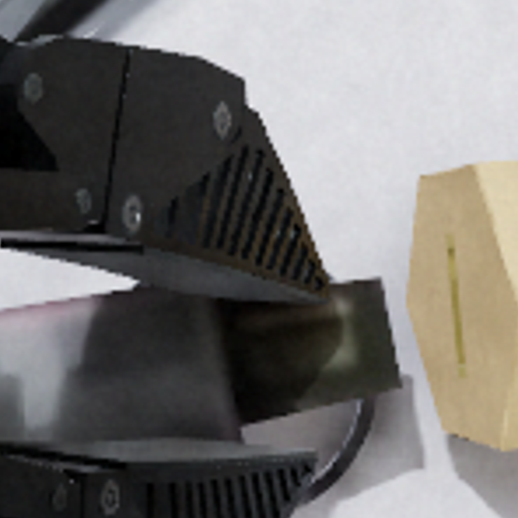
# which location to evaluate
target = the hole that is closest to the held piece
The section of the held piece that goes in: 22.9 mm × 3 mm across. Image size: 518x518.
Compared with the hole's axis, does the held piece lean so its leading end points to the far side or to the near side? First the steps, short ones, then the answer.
If it were straight, the held piece would be seen about 72° from end-on
It's seen about 65° from end-on
Its rear end leans 72 - 65 = 7° to the near side, so its leading end points to the far side
=> Far side
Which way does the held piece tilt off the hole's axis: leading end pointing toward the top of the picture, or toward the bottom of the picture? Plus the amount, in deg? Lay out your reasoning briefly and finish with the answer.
Leading end at (392, 331)
50 mm back along its center line: (149, 379)
If it were straight, that would be at (142, 363)
The difference has a component of 16.8 px toward the bottom of the picture
At about 5.5 px/mm, that's 16.8 / 5.5 = 3.1 mm
Its rear end leans asin(3.1 / 50) = 4° that way, so its leading end points toward the top of the picture
=> Up, 4°
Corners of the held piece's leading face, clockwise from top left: (381, 275), (387, 276), (402, 387), (396, 386)
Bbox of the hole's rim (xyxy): [447, 247, 465, 365]
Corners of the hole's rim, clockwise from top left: (447, 248), (453, 247), (465, 365), (458, 364)
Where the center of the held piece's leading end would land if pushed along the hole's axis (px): (455, 324)
